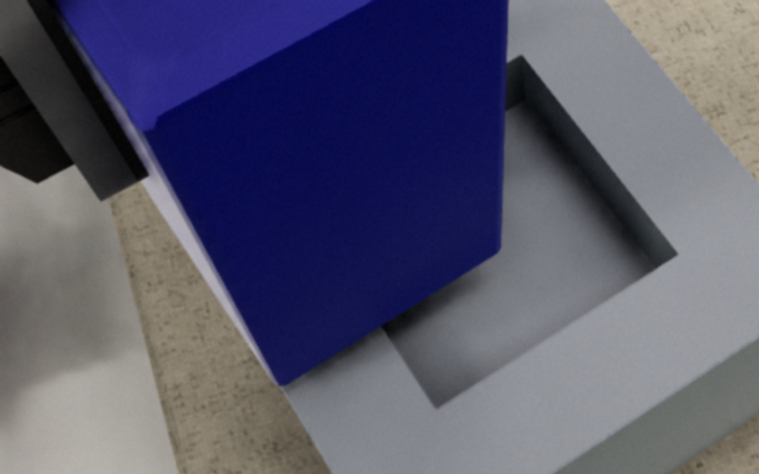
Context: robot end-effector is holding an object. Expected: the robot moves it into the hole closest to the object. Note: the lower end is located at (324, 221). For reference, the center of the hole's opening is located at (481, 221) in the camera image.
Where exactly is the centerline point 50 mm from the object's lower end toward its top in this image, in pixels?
(272, 42)
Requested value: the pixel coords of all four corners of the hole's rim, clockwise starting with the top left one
(290, 189), (522, 53), (680, 255), (435, 411)
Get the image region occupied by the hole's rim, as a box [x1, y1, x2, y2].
[290, 53, 680, 411]
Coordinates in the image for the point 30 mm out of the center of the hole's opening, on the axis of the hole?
(464, 133)
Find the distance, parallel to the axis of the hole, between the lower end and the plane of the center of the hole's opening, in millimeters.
3.9 mm
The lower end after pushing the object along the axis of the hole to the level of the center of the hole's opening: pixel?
(329, 231)
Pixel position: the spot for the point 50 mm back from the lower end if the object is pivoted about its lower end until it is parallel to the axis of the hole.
(241, 52)
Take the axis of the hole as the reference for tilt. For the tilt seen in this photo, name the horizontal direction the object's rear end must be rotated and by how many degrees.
Left, 5°
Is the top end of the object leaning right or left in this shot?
Right.
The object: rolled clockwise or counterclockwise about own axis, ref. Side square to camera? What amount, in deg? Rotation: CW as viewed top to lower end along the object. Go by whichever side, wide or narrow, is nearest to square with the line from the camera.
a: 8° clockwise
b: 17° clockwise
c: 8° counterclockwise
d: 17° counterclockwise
d
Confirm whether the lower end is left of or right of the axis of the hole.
left
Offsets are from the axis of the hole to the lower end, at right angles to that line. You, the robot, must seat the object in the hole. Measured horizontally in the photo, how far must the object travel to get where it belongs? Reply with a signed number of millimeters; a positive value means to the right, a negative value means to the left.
+25.6 mm
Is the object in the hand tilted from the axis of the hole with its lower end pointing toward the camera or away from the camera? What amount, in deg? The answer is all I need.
0°
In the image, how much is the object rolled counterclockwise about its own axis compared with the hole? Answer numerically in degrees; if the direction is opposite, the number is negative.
2
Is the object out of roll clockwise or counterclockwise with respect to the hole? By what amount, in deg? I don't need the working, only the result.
counterclockwise, 2°
